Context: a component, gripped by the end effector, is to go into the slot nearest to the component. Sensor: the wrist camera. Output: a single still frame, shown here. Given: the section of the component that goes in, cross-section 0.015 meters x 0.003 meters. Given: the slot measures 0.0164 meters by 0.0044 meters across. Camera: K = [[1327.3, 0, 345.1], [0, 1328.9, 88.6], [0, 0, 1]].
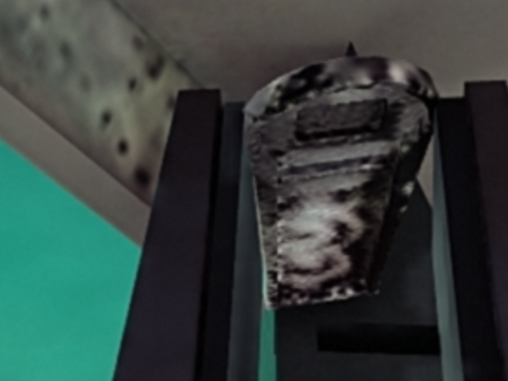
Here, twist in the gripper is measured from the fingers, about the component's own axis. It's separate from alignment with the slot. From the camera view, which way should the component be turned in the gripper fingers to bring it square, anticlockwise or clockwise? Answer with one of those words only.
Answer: clockwise
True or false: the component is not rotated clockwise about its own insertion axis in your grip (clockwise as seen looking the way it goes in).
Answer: True
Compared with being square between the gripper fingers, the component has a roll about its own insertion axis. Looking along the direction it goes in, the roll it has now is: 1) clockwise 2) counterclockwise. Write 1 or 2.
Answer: 2
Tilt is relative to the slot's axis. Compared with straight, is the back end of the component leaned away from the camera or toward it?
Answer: Toward the camera
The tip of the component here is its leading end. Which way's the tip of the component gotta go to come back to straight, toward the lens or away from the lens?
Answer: Toward
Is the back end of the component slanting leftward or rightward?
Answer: It slants leftward.
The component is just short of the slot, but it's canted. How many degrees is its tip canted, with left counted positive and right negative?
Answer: -4°
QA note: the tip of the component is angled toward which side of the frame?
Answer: Right
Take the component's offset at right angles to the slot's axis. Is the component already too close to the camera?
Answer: No
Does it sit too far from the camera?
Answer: Yes.
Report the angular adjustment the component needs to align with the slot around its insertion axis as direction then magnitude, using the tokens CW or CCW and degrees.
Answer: CW 8
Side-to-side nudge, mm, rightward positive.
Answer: 9.2 mm
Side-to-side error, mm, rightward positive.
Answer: -9.2 mm
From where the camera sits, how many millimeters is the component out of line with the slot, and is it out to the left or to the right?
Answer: 9.2 mm, to the left
